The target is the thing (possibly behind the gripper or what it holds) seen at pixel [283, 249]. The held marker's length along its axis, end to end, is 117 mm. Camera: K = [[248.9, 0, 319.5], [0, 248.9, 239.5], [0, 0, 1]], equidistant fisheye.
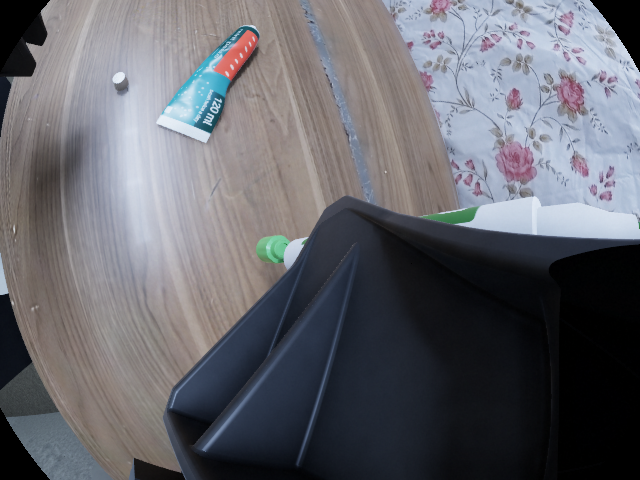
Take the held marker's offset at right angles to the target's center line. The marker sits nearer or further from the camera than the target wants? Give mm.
Nearer, 3.8 mm.
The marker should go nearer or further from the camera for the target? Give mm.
Further, 3.8 mm.
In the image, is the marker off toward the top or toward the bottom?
Bottom
